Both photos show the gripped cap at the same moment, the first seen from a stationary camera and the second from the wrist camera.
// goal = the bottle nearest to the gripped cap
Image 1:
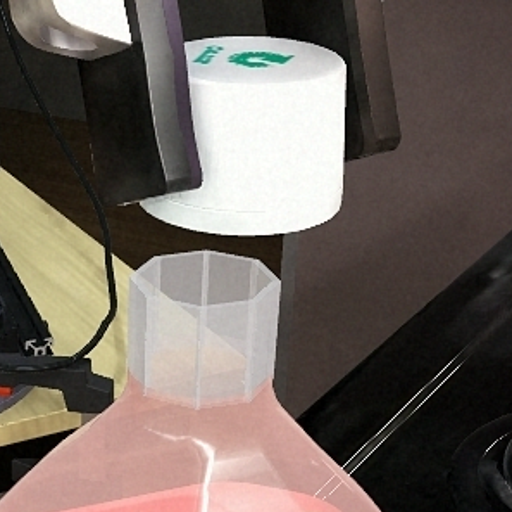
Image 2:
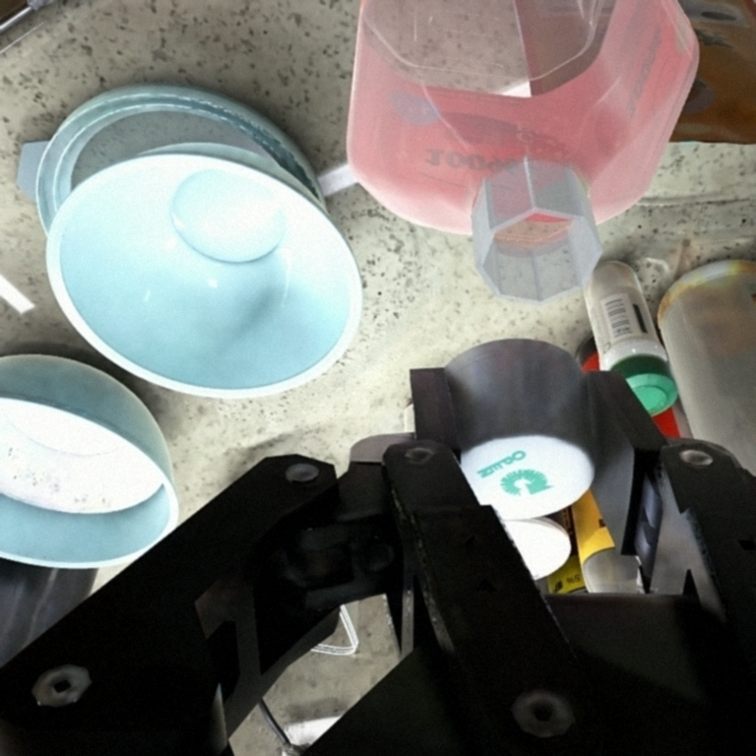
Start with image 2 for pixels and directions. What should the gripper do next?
Shift the gripped cap 10.1 mm to the right and 16.4 mm toward the viewer. Then guide it straight on.
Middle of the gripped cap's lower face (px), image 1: x=237, y=199
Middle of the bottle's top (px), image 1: x=203, y=278
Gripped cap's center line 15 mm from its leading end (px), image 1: x=244, y=110
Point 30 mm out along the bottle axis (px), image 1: x=211, y=120
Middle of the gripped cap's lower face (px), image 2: x=508, y=391
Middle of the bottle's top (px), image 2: x=538, y=259
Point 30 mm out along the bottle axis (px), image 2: x=554, y=356
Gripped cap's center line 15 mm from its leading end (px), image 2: x=515, y=446
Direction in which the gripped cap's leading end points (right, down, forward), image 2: [0.01, -0.73, 0.68]
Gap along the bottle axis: 22.5 mm
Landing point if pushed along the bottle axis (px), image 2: x=500, y=321
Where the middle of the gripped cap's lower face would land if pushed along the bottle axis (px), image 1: x=230, y=322
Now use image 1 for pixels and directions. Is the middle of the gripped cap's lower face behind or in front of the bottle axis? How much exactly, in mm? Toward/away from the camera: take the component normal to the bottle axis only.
In front, 18.6 mm
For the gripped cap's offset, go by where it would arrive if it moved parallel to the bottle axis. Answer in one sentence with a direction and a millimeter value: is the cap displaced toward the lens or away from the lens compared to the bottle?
It is displaced 18.6 mm toward the lens.
